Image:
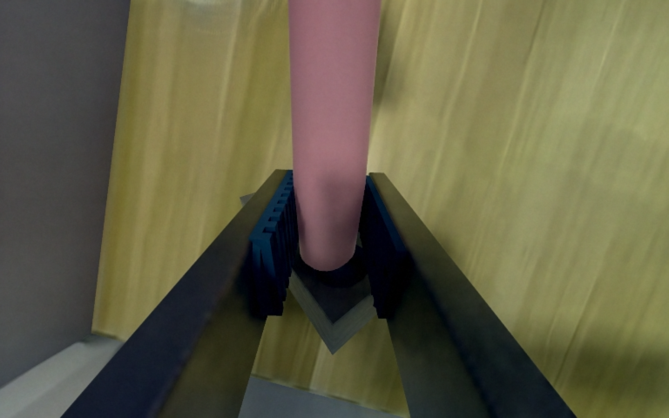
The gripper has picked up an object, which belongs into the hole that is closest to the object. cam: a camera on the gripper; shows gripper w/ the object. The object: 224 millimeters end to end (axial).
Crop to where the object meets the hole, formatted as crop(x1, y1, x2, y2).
crop(150, 30, 480, 360)
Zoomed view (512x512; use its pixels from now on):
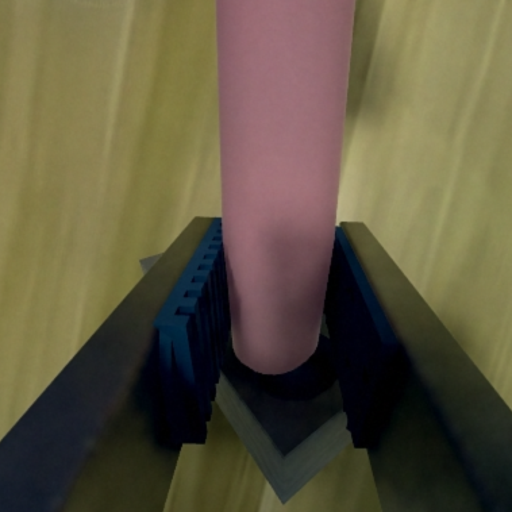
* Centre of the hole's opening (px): [297, 360]
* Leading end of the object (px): [276, 347]
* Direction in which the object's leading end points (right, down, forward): [-0.03, 0.81, 0.58]
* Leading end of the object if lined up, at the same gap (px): [297, 351]
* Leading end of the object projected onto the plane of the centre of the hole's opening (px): [276, 355]
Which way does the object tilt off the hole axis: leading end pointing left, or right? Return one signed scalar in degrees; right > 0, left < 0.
-1
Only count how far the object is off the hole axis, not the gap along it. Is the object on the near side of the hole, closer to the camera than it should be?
No
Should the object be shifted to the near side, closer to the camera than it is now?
Yes
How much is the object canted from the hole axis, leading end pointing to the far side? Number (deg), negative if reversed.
0
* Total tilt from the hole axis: 1°
